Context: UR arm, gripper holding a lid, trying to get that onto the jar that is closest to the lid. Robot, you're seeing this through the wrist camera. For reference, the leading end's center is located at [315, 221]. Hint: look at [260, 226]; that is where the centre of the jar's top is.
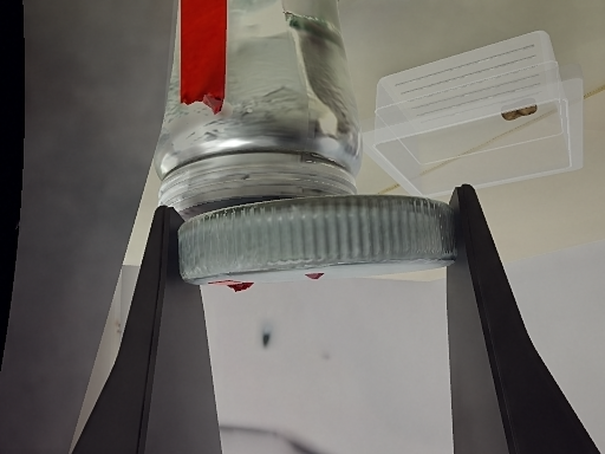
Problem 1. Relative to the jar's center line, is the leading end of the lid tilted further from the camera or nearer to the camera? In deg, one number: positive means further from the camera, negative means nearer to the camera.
-7
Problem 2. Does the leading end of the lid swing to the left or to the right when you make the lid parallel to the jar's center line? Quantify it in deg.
1 degree right
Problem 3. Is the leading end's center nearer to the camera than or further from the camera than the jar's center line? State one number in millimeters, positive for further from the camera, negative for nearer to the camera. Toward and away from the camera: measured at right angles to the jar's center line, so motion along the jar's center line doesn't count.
-20
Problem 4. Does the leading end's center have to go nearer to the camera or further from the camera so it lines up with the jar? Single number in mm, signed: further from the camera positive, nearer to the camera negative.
20
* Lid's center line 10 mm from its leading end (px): [318, 272]
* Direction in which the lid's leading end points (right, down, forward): [-0.07, -0.99, 0.14]
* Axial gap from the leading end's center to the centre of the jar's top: 5 mm
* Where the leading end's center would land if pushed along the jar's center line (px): [313, 197]
